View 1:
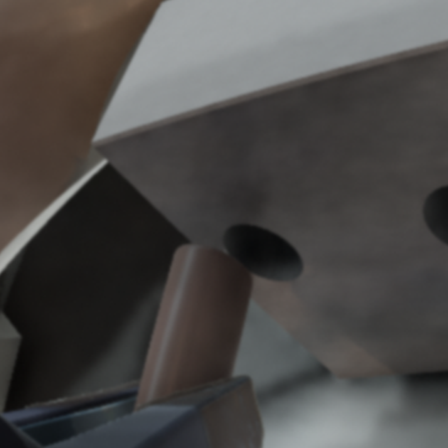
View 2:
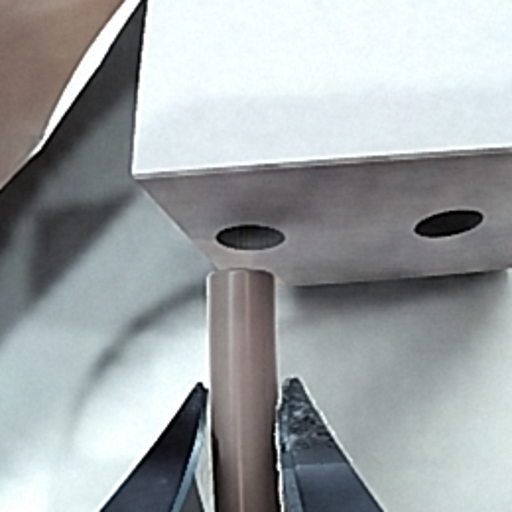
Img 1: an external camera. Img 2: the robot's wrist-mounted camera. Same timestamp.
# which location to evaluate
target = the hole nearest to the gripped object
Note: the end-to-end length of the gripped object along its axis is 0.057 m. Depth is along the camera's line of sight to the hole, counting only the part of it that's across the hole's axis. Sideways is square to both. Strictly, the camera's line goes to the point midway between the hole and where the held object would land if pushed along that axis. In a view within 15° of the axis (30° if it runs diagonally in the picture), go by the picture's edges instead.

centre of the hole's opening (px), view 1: (263, 254)
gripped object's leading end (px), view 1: (215, 267)
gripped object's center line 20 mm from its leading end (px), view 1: (188, 379)
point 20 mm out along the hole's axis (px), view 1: (237, 352)
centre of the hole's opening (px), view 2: (250, 238)
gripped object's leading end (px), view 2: (241, 274)
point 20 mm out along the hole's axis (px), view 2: (252, 338)
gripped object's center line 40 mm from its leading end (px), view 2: (248, 497)
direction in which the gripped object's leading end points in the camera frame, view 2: [-0.04, -0.96, 0.29]
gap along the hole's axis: 10 mm
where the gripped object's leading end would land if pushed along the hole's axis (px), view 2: (240, 222)
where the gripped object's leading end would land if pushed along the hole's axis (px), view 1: (229, 219)
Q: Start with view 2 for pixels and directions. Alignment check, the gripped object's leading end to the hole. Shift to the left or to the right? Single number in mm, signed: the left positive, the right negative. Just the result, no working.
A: -2
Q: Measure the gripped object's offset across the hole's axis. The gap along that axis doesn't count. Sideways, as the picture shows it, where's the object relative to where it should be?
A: Too far left
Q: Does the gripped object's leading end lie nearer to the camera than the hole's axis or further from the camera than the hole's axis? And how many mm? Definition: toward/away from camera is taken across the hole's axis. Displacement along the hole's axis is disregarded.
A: nearer, 11 mm
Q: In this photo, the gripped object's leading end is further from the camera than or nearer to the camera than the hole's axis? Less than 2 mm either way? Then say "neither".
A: nearer
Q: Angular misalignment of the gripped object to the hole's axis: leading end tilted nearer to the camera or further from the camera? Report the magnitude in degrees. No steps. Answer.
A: nearer, 4°
